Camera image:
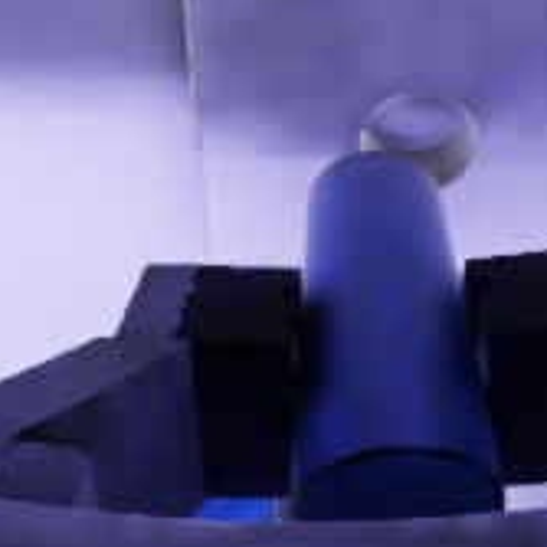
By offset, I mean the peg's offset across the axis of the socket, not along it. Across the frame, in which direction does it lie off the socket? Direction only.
left
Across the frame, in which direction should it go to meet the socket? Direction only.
right
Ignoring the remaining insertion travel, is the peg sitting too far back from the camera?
No.
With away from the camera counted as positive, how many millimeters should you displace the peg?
3.8 mm
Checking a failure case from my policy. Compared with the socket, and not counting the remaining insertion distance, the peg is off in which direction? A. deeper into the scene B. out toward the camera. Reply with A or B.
B
